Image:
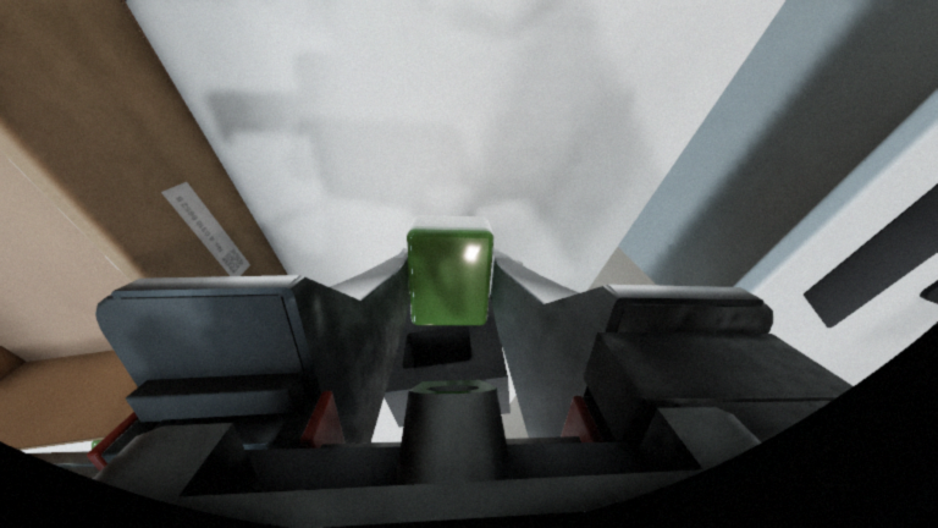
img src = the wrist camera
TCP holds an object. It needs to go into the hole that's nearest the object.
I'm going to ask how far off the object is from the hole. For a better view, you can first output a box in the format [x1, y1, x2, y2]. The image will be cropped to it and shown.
[320, 200, 570, 450]
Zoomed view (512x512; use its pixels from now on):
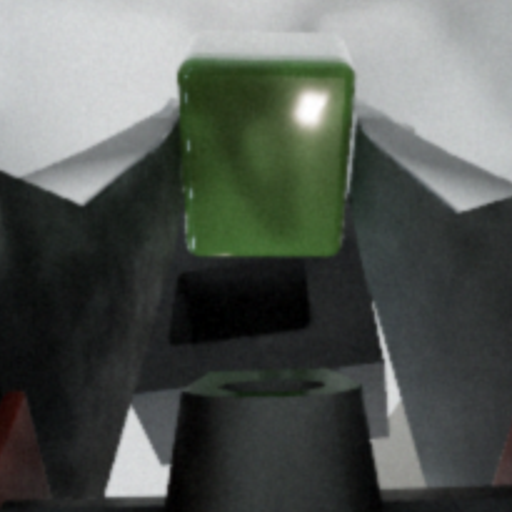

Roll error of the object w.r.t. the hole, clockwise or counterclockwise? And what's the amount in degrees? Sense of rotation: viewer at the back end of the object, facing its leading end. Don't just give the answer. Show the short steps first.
Across its leading end, its midline runs from (194, 230) to (334, 231)
Matched to the hole, that would run from (194, 231) to (334, 231)
So it's rolled about 1° clockwise
So: 1° clockwise

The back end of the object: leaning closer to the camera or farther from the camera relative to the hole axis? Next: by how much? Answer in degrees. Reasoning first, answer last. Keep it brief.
If it were straight, the object would be seen about 47° from end-on
It's seen about 54° from end-on
Its back end leans 54 - 47 = 7° farther from the camera, so its leading end points closer to the camera
So: 7° farther

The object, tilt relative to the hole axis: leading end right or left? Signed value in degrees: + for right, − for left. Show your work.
Leading end at (265, 231)
30 mm back along its center line: (267, 110)
If it were straight, that would be at (242, 122)
The difference has a component of 27.4 px right
At about 4.92 px/mm, that's 27.4 / 4.92 = 5.6 mm
Its back end leans asin(5.6 / 30) = 11° that way, so its leading end points left
So: -11

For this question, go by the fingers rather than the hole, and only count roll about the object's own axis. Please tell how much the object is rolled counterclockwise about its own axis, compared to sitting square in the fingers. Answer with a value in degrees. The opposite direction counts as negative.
-1

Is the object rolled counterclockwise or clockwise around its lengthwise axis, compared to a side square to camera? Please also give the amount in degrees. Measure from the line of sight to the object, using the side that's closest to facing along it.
0°

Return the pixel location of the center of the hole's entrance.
(240, 298)

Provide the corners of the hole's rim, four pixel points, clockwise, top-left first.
(178, 272), (304, 255), (311, 328), (166, 346)

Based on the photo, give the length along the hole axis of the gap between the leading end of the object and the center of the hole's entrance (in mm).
21.6

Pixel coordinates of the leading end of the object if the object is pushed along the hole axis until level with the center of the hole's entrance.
(278, 293)
